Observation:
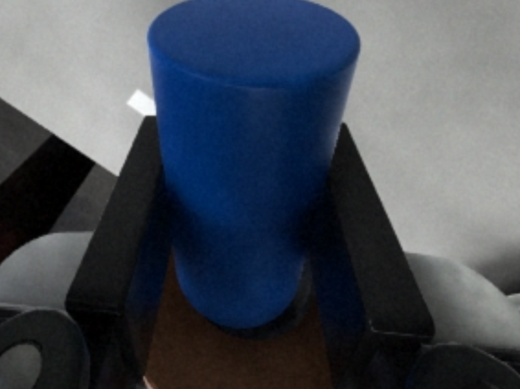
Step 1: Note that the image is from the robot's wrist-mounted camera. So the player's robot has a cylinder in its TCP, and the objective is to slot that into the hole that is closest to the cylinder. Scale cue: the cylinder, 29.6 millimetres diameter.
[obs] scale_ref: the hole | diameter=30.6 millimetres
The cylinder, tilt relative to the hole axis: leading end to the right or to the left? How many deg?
right, 1°
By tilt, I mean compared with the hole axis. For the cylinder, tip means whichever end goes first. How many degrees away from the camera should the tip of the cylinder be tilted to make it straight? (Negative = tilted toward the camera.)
3°
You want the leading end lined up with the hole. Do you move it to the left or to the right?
right
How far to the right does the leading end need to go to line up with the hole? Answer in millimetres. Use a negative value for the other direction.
2.9
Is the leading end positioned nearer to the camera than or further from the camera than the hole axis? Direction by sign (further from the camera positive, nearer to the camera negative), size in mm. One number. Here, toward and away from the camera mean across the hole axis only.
-1.8
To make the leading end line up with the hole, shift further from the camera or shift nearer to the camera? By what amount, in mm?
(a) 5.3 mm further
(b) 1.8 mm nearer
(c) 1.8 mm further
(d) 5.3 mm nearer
c
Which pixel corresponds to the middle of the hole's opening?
(249, 258)
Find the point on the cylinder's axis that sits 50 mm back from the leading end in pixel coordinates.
(247, 85)
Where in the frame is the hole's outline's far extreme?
(255, 203)
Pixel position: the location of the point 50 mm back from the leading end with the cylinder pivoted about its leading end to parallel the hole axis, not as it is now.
(253, 96)
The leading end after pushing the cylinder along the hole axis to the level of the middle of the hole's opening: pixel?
(236, 263)
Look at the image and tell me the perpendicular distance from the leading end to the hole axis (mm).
3.4 mm
